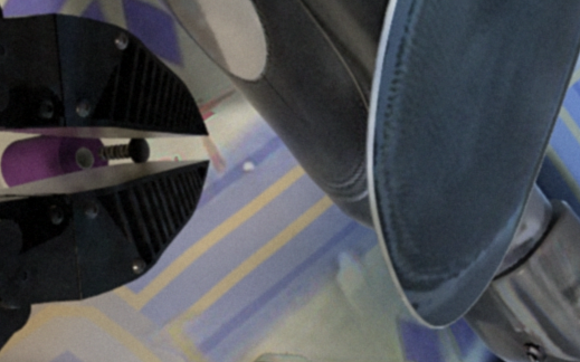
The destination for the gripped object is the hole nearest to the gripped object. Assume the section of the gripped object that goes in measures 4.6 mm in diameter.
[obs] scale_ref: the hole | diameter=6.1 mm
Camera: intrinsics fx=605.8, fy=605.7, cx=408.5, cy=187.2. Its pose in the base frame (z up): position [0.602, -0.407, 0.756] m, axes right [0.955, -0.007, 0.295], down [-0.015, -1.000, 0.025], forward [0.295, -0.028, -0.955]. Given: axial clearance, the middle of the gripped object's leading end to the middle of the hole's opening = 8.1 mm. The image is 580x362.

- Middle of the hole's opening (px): [84, 158]
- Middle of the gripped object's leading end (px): [97, 153]
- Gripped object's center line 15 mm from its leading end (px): [141, 149]
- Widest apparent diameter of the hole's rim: 20 px
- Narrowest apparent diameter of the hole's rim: 15 px
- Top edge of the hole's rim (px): [82, 148]
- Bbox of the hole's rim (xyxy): [76, 148, 92, 168]
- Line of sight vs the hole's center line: 44 degrees
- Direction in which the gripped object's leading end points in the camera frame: [-0.98, 0.07, 0.20]
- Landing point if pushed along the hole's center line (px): [76, 157]
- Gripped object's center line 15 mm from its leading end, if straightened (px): [137, 146]
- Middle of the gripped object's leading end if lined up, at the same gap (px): [105, 154]
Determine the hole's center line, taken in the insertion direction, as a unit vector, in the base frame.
[-0.81, -0.13, -0.58]
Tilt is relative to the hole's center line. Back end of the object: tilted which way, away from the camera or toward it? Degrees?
Away from the camera, 6°
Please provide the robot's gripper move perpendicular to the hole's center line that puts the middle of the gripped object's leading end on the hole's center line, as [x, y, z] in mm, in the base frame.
[1.7, -0.2, -2.4]
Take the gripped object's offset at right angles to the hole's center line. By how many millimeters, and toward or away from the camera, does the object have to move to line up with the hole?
3 mm away from the camera.
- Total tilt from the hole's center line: 8 degrees
